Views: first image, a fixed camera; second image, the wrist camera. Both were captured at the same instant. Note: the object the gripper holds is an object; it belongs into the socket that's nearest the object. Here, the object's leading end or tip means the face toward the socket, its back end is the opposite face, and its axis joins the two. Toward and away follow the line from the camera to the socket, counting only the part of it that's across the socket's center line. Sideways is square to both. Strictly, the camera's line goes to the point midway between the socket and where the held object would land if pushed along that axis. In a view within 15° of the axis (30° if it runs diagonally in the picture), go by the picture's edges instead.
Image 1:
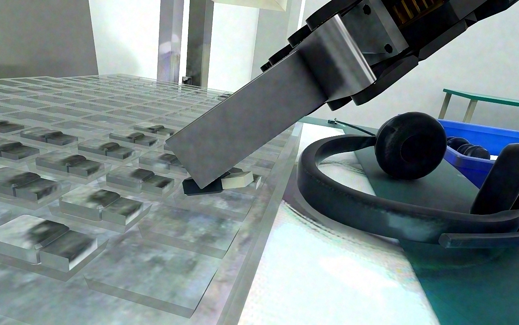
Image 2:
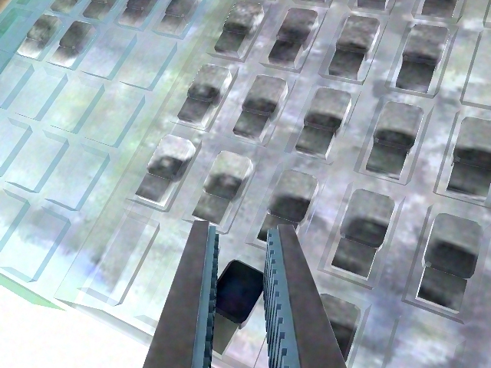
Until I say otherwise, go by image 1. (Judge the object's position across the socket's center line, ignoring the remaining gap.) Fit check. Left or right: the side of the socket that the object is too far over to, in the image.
Right
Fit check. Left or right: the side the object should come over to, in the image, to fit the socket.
Left
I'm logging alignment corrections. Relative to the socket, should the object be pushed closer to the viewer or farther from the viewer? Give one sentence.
It should be pushed farther from the viewer.
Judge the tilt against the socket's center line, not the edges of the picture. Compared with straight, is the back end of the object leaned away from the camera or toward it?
Away from the camera
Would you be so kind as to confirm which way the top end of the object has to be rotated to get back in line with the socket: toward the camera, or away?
Toward
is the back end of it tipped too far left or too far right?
left
